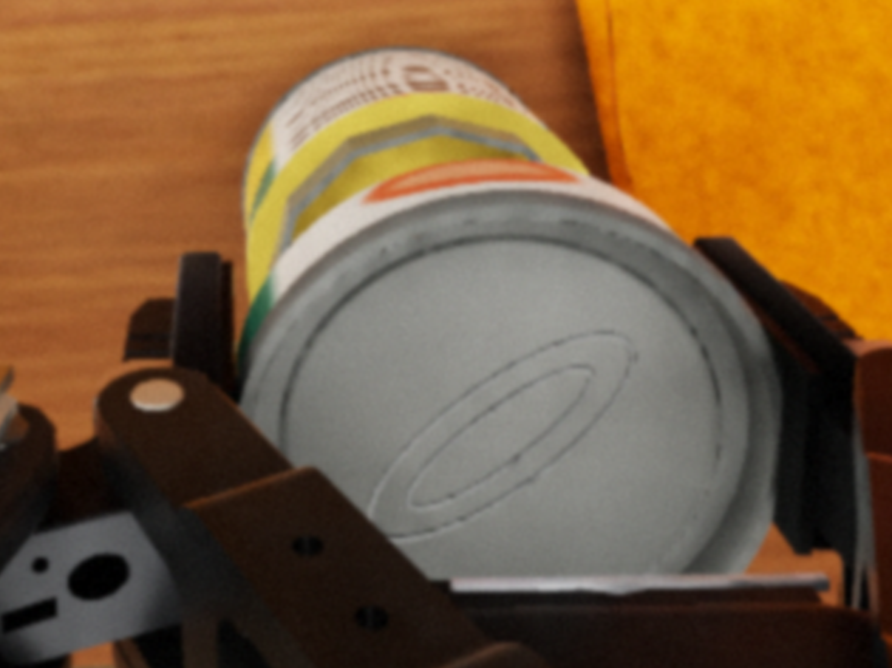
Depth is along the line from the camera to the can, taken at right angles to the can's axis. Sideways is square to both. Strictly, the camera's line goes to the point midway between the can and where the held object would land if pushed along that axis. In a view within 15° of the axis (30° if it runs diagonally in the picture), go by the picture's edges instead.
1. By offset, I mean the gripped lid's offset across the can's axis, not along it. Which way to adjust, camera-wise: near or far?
Far.

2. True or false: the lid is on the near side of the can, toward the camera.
True

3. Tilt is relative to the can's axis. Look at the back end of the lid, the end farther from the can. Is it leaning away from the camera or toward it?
Away

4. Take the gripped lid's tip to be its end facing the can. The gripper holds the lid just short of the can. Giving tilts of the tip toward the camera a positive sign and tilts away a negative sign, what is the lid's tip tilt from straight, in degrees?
+4°

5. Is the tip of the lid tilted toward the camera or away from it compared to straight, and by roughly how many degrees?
Toward the camera, 4°
